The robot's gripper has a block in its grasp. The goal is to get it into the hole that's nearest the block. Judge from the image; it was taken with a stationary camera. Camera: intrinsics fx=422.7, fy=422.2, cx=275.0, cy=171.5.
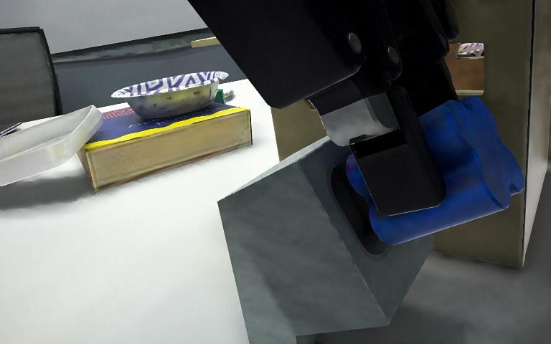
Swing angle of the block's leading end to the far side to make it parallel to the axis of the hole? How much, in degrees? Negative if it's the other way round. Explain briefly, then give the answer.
Leading end at (384, 192)
30 mm back along its center line: (460, 159)
If it were straight, that would be at (462, 163)
The difference has a component of 0.4 px to the near side
At about 1.14 px/mm, that's 0.4 / 1.14 = 0.4 mm
Its back end leans asin(0.4 / 30) = 1° that way, so its leading end points to the far side
Answer: -1

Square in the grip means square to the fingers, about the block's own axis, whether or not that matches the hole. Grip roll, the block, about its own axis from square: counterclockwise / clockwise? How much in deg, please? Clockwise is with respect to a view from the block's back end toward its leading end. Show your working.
Across its leading end, its midline runs from (363, 150) to (406, 235)
Square in the fingers, that would run from (360, 151) to (408, 233)
So it's rolled about 7° clockwise
Answer: 7° clockwise

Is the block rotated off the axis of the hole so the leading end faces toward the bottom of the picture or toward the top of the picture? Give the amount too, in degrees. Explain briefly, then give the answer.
Leading end at (384, 192)
30 mm back along its center line: (460, 159)
If it were straight, that would be at (462, 163)
The difference has a component of 4.5 px toward the top of the picture
At about 3.14 px/mm, that's 4.5 / 3.14 = 1.4 mm
Its back end leans asin(1.4 / 30) = 3° that way, so its leading end points toward the bottom of the picture
Answer: 3° down

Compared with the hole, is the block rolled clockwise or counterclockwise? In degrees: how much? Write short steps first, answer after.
Across its leading end, its midline runs from (363, 150) to (406, 235)
Matched to the hole, that would run from (359, 152) to (409, 232)
So it's rolled about 10° clockwise
Answer: 10° clockwise

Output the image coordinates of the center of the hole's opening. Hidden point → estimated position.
(370, 198)

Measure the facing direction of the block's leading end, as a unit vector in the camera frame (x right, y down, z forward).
[-0.64, 0.38, 0.67]

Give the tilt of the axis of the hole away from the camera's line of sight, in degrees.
58

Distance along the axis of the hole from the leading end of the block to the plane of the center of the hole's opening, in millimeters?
6.7 mm

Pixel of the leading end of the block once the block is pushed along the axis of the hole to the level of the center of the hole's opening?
(369, 197)
